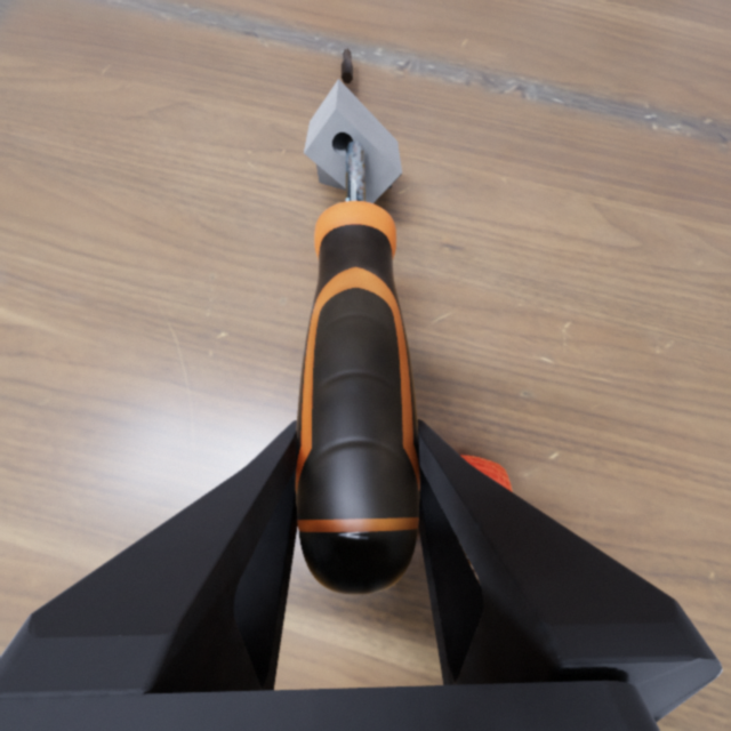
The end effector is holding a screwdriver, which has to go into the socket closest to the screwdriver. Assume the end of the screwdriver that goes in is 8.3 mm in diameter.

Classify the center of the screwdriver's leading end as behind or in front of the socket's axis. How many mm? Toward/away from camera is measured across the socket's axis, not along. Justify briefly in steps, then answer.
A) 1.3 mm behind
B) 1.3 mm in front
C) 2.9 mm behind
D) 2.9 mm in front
Leading end at (355,149), socket at (342,144)
Gap along the axis ≈ 1.8 mm
Pushed straight in, it lands at (355,148)
Its miss has a component of 3.0 px away from the viewer
Scale that way ≈ 2.39 px/mm
Offset = 3.0 / 2.39 = 1.3 mm
So: A
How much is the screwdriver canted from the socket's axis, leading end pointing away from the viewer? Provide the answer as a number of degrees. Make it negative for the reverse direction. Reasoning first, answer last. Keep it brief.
Leading end at (355,149)
50 mm back along its center line: (355,233)
If it were straight, that would be at (354,211)
The difference has a component of 23.8 px away from the viewer
At about 2.36 px/mm, that's 23.8 / 2.36 = 10.1 mm
Its tail end leans asin(10.1 / 50) = 12° that way, so its leading end points toward the viewer
So: -12
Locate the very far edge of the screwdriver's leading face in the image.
(354,158)
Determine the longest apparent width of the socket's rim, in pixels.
24 px
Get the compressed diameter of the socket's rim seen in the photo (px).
21 px
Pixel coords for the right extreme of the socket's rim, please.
(353,145)
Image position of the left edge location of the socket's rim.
(332,143)
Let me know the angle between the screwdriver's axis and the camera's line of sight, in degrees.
35°
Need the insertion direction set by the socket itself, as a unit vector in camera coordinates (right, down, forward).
[-0.01, -0.82, 0.58]
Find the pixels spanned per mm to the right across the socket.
2.2
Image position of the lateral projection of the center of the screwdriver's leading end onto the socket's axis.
(342,146)
